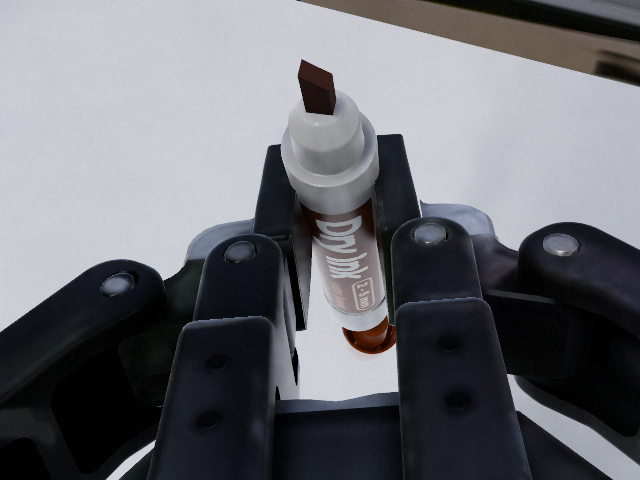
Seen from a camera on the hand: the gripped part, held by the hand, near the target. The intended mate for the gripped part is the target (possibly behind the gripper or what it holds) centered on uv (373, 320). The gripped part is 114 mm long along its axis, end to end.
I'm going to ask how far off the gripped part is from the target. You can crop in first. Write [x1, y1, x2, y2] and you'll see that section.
[310, 250, 420, 360]
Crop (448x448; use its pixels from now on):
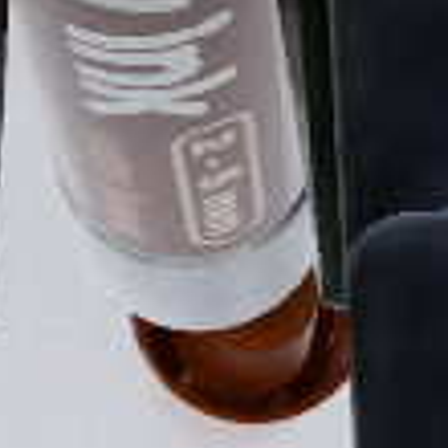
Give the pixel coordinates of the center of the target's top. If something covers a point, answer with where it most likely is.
[257, 285]
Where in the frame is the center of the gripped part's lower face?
[199, 210]
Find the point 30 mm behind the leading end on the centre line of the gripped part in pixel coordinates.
[172, 66]
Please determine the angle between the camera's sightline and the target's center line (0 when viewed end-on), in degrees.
13 degrees
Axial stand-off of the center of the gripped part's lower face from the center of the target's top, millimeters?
Hard to tell from nearly end-on: about 0 to 13 mm. A side view would settle it.
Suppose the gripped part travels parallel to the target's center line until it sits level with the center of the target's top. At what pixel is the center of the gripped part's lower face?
[198, 216]
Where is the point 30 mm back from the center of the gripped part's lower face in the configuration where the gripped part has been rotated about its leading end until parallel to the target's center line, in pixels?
[227, 93]
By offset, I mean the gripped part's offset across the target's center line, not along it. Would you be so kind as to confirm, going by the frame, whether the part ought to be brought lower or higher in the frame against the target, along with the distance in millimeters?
Lower, 5 mm
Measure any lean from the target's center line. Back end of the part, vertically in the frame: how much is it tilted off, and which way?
3°, up
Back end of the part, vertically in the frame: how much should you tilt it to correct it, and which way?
3°, down
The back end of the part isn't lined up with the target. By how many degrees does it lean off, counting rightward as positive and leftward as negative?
-7°
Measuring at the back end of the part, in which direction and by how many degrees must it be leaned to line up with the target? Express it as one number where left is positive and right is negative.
-7°
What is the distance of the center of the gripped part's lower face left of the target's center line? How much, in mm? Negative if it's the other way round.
+4
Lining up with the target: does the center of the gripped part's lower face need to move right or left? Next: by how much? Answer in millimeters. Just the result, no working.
right, 4 mm
